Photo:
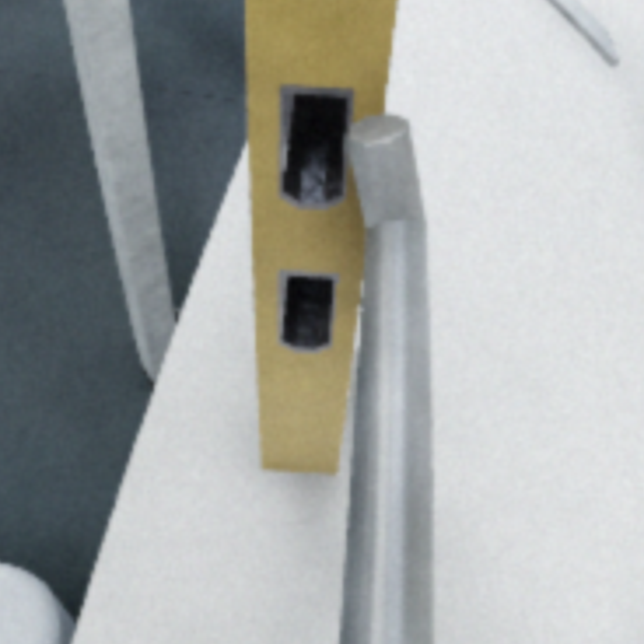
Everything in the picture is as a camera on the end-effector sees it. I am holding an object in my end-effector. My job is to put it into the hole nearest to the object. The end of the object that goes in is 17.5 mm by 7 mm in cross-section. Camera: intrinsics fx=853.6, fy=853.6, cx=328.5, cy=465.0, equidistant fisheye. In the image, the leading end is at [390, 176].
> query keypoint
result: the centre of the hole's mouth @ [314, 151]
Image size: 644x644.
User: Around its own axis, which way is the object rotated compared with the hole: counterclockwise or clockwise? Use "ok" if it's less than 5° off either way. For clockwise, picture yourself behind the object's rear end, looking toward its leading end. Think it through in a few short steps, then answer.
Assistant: Across its leading end, its midline runs from [363, 179] to [417, 173]
Matched to the hole, that would run from [363, 173] to [417, 179]
So it's rolled about 15° counterclockwise
Answer: counterclockwise
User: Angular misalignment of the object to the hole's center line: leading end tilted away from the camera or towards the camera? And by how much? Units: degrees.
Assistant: 12° away
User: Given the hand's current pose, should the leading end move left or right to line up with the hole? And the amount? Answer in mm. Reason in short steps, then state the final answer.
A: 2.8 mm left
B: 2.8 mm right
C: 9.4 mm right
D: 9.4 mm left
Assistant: Leading end at [390, 176], hole at [314, 151]
Gap along the axis ≈ 4.7 mm
Pushed straight in, it lands at [390, 150]
Its miss has a component of 76.4 px right
Scale that way ≈ 8.1 px/mm
Offset = 76.4 / 8.1 = 9.4 mm
Answer: D
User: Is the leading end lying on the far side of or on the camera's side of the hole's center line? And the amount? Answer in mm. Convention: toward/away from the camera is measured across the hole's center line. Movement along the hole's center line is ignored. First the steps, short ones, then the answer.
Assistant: Leading end at [390, 176], hole at [314, 151]
Gap along the axis ≈ 4.7 mm
Pushed straight in, it lands at [390, 150]
Its miss has a component of 4.5 px towards the camera
Scale that way ≈ 5.94 px/mm
Offset = 4.5 / 5.94 = 0.8 mm
Answer: 0.8 mm to the camera's side
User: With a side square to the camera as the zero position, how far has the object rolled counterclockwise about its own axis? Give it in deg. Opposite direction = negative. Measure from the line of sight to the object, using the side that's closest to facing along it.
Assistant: 10
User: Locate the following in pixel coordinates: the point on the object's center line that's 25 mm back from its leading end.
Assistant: [387, 307]
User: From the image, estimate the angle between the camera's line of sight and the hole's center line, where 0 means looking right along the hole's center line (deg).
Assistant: 42
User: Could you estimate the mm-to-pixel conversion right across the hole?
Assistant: 8.1
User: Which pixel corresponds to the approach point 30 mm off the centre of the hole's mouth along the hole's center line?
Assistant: [297, 346]
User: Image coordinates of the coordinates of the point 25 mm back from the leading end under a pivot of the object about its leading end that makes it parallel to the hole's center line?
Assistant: [389, 344]
